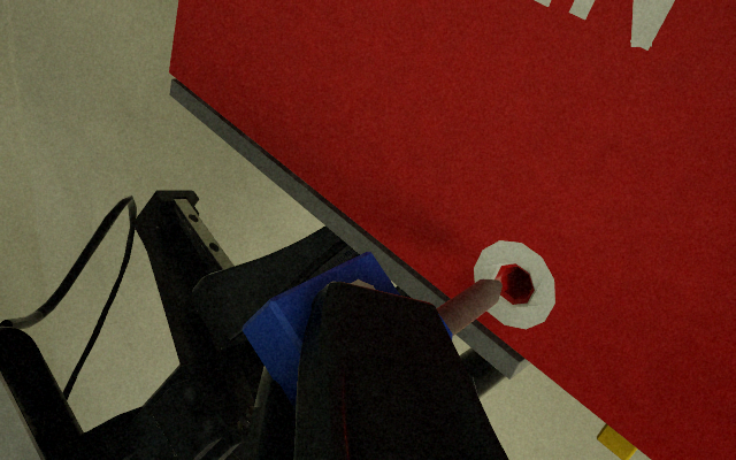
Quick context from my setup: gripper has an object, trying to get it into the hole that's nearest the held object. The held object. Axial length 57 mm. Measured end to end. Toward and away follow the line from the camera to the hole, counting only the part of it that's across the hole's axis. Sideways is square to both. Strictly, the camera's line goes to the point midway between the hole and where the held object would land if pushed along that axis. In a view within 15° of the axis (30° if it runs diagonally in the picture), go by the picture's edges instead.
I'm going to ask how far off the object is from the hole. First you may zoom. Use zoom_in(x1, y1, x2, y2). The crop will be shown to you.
zoom_in(410, 170, 590, 350)
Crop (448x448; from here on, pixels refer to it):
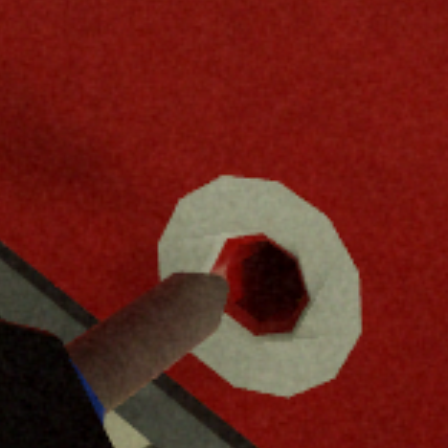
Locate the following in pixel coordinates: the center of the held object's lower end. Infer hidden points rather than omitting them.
(218, 285)
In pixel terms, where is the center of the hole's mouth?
(255, 286)
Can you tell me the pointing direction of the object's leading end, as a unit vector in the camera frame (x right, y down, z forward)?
[0.62, -0.28, 0.73]
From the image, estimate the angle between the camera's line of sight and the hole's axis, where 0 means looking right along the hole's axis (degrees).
36
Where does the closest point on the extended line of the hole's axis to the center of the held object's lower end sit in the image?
(215, 310)
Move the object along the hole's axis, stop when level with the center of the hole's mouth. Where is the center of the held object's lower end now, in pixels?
(259, 262)
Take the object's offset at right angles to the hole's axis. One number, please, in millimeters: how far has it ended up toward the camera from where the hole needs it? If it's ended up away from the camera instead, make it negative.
+1.7 mm
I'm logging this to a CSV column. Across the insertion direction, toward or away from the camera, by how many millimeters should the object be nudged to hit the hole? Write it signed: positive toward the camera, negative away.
-1.7
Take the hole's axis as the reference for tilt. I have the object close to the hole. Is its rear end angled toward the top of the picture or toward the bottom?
Bottom
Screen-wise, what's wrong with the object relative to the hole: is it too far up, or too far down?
It's too far up on the screen.
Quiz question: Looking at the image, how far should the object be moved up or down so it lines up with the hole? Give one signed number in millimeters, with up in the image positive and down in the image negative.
-1.7 mm
